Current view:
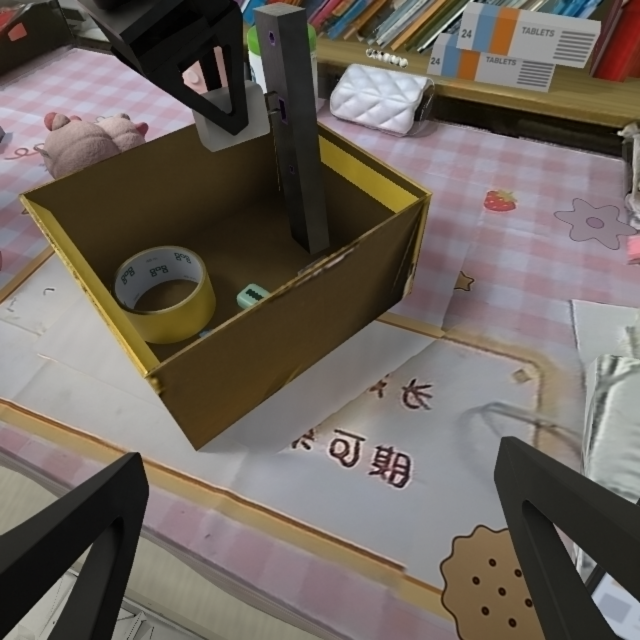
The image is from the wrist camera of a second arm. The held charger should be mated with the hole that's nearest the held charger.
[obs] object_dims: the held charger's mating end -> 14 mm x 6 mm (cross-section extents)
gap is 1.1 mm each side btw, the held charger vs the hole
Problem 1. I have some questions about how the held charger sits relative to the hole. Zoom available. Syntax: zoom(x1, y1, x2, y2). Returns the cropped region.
zoom(220, 60, 320, 160)
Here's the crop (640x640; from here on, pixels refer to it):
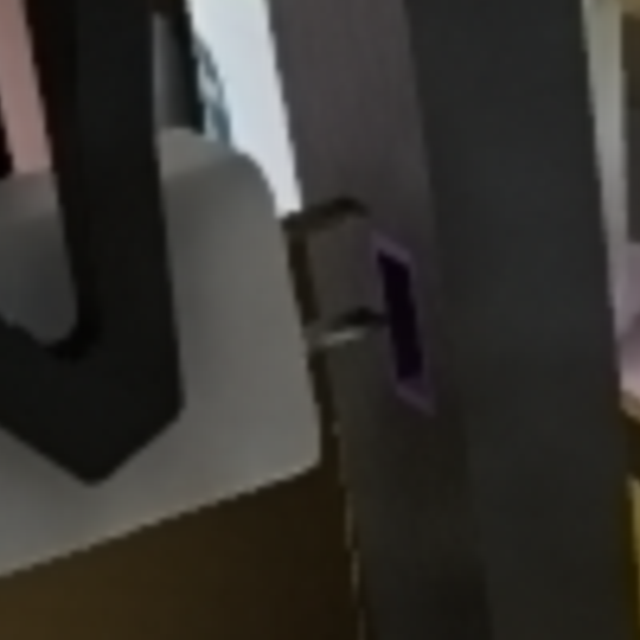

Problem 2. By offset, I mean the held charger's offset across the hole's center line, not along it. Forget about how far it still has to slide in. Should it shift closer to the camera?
No

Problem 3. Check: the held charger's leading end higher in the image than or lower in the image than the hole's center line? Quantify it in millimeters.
Higher, 8 mm

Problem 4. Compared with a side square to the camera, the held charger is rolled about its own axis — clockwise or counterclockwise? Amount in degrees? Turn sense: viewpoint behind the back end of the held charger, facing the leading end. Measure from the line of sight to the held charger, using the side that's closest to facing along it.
Clockwise, 18°
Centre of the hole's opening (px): (403, 325)
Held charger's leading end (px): (368, 261)
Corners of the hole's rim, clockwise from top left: (376, 248), (408, 266), (429, 401), (397, 382)
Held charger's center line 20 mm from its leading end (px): (221, 308)
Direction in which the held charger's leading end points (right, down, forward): [0.84, -0.44, 0.33]
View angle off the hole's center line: 66°
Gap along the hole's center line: 5 mm
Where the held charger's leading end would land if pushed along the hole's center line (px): (403, 249)
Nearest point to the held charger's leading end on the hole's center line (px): (368, 337)
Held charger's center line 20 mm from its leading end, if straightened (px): (221, 310)
